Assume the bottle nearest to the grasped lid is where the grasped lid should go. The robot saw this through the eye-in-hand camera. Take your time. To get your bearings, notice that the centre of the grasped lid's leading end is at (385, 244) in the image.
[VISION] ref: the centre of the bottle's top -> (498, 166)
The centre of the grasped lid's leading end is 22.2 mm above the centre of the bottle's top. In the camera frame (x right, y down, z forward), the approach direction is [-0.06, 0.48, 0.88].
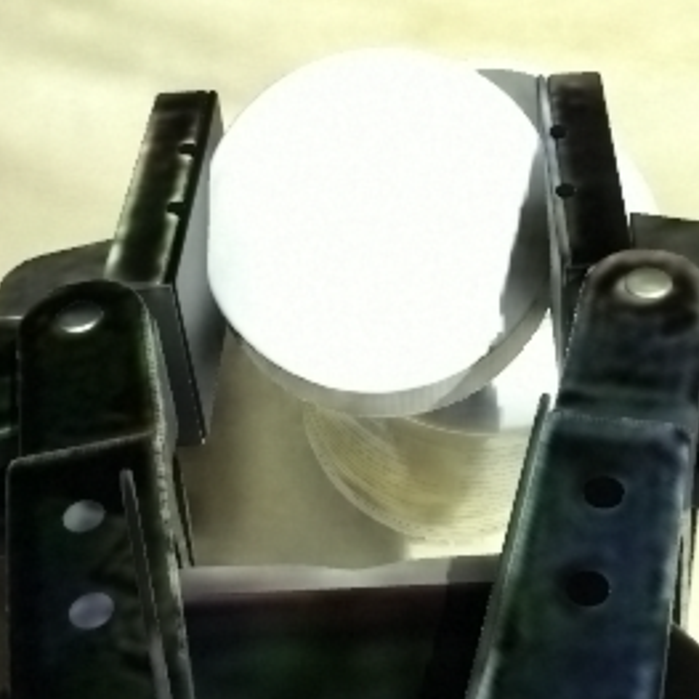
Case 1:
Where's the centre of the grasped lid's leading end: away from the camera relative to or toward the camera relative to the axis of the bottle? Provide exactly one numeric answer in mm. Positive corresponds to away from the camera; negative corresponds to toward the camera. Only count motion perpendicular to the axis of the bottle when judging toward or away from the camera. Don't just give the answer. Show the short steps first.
Leading end at (385, 244), bottle at (498, 166)
Gap along the axis ≈ 22.2 mm
Pushed straight on, it lands at (381, 316)
Its miss has a component of 164.4 px toward the camera
Scale that way ≈ 6.93 px/mm
Offset = 164.4 / 6.93 = 23.7 mm
Answer: -23.7
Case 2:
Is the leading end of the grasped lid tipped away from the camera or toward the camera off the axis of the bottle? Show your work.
Leading end at (385, 244)
10 mm back along its center line: (378, 215)
If it were straight, that would be at (387, 205)
The difference has a component of 10.7 px toward the camera
At about 8.28 px/mm, that's 10.7 / 8.28 = 1.3 mm
Its upper end leans asin(1.3 / 10) = 7° that way, so its leading end points away from the camera
Answer: Away
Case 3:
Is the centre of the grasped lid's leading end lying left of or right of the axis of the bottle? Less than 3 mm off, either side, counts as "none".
Left
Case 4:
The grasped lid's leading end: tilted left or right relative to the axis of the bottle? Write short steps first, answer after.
Leading end at (385, 244)
10 mm back along its center line: (378, 215)
If it were straight, that would be at (387, 205)
The difference has a component of 7.8 px left
At about 9.18 px/mm, that's 7.8 / 9.18 = 0.8 mm
Its upper end leans asin(0.8 / 10) = 5° that way, so its leading end points right
Answer: Right
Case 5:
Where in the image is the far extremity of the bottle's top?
(511, 56)
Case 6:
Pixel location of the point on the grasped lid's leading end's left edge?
(214, 225)
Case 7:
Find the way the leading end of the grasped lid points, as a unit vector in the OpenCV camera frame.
[0.05, 0.37, 0.93]
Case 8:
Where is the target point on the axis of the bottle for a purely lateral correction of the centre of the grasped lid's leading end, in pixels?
(514, 82)
